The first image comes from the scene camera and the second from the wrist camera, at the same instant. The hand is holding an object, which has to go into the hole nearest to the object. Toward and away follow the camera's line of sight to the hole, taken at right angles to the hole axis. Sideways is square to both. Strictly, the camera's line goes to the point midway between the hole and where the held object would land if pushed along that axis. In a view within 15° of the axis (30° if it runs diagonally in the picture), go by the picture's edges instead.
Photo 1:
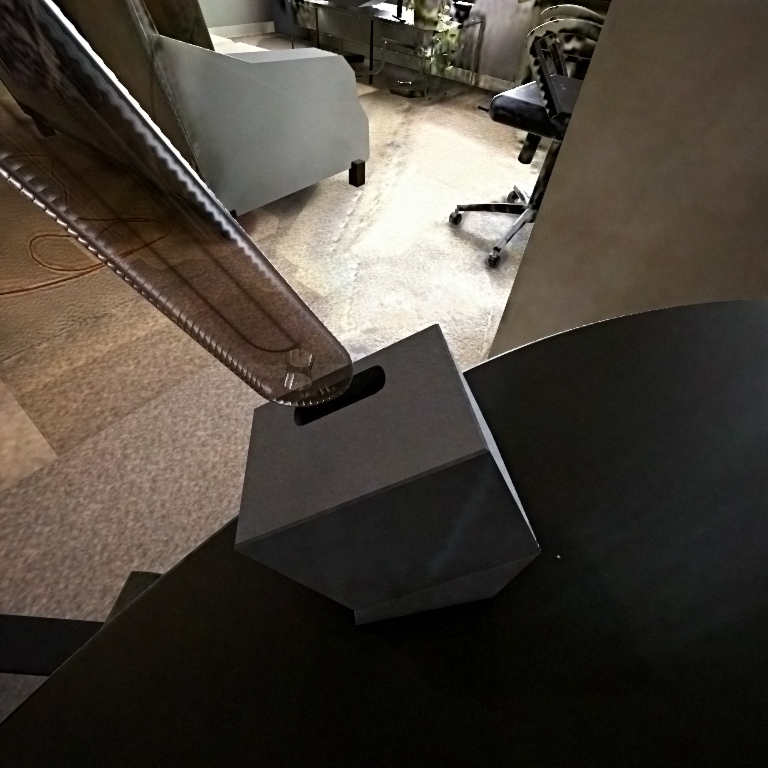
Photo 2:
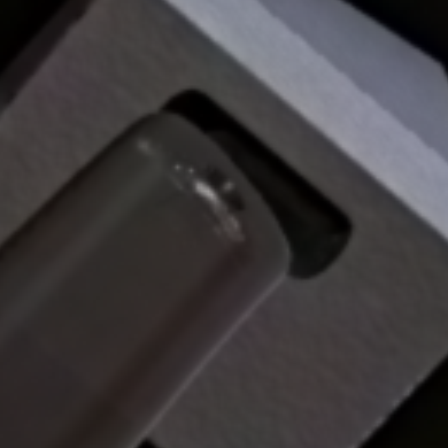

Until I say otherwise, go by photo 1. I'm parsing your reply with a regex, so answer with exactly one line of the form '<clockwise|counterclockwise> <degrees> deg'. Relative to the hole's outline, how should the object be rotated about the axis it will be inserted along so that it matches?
counterclockwise 9 deg
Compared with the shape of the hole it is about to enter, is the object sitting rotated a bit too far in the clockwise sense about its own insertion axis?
Yes
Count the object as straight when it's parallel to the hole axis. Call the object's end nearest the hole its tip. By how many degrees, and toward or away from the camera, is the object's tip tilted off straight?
5 degrees, away from the camera.
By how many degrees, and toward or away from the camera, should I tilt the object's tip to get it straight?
5 degrees, toward the camera.
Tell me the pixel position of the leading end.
(325, 394)
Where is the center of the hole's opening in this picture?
(338, 395)
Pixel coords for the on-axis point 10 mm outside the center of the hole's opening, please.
(315, 368)
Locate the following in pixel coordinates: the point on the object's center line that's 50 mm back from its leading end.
(140, 210)
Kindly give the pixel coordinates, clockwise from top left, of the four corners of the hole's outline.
(294, 402), (382, 361), (387, 388), (293, 430)
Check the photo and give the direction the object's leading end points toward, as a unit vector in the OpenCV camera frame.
[0.42, 0.54, 0.73]
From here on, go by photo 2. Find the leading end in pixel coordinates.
(222, 187)
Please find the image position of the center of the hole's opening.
(246, 184)
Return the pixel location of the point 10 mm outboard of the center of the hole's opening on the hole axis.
(235, 196)
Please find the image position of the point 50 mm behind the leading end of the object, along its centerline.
(112, 298)
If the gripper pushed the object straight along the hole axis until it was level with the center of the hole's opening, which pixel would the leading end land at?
(225, 184)
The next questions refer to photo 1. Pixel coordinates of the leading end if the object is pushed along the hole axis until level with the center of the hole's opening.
(332, 402)
